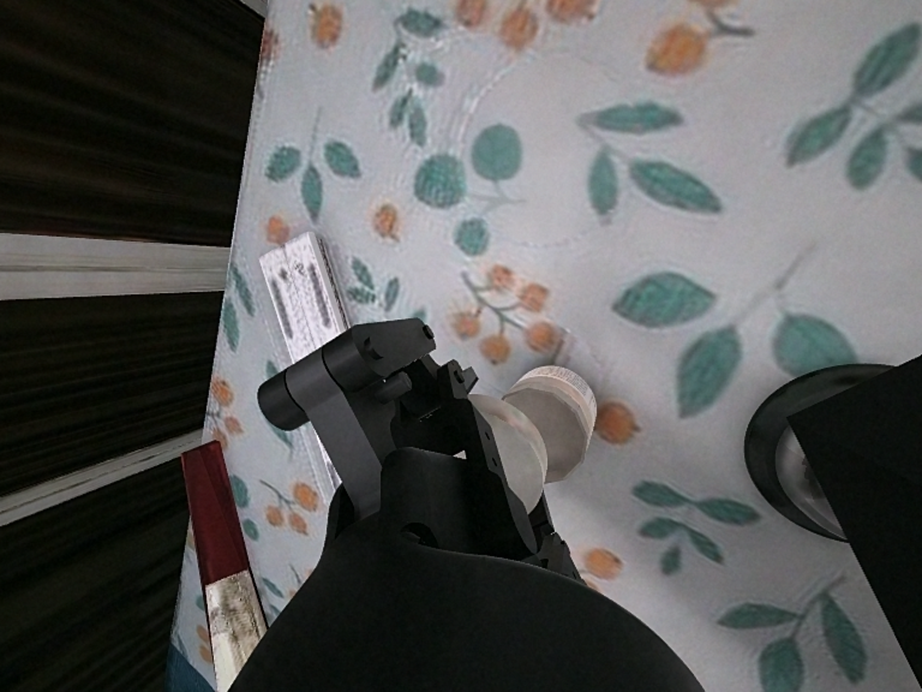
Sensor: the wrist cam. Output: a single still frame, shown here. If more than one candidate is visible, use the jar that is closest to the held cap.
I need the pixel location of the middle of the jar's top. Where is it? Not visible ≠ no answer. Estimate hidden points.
[534, 436]
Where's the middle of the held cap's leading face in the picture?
[481, 452]
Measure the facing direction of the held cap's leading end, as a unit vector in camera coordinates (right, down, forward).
[0.30, -0.32, 0.90]
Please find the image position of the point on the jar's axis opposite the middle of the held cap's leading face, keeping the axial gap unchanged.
[516, 466]
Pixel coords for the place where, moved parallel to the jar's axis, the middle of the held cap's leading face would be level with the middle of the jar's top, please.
[503, 425]
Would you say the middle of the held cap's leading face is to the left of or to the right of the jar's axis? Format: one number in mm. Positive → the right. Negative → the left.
-16
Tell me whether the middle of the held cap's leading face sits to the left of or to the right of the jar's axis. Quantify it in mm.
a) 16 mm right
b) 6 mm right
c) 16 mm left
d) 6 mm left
c
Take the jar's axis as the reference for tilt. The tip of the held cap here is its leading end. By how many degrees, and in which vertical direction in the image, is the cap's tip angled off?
8.2° up
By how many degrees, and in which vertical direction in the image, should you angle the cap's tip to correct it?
8.2° down
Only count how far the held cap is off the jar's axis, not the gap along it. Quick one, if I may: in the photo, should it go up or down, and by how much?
Down, 3 mm
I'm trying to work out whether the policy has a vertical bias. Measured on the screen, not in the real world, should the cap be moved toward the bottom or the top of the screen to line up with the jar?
Bottom
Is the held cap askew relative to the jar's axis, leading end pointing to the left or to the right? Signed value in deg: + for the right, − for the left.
-6.0
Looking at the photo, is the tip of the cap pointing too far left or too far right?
It's pointing too far left.
